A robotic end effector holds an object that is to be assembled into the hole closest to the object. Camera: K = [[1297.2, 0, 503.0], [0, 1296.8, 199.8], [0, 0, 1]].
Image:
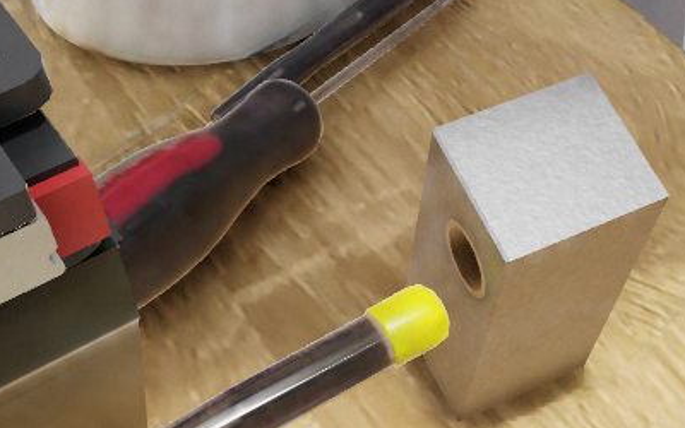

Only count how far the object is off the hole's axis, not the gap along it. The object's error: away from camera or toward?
Toward the camera.
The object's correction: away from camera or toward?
Away from the camera.
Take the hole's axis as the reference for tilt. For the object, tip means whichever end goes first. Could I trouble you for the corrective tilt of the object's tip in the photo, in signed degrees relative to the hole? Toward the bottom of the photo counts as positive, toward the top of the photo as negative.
+6°
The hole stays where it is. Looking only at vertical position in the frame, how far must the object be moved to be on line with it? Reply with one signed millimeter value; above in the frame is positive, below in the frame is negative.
+5.7 mm
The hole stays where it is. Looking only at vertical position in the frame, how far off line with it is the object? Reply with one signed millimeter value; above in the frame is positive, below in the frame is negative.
-5.7 mm
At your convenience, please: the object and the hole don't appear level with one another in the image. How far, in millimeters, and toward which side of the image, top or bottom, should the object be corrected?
Toward the top, 5.7 mm
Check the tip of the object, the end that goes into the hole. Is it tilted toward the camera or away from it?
Away from it
